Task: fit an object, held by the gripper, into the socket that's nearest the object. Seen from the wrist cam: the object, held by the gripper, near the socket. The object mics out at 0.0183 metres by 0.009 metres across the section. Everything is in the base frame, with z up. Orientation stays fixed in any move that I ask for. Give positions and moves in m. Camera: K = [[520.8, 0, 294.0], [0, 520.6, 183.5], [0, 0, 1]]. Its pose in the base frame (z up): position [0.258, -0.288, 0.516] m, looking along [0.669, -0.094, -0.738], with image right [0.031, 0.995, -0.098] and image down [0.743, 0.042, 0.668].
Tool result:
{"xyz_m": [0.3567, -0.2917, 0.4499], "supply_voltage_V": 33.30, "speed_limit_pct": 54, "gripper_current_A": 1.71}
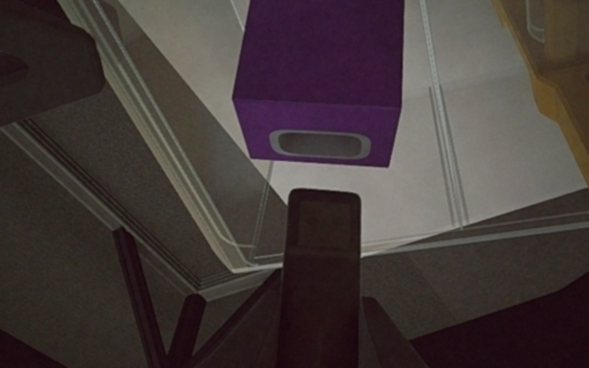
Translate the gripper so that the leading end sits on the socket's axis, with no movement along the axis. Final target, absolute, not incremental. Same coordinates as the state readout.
[0.3457, -0.2933, 0.4545]
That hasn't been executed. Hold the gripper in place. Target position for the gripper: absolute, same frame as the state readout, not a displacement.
[0.3567, -0.2917, 0.4499]
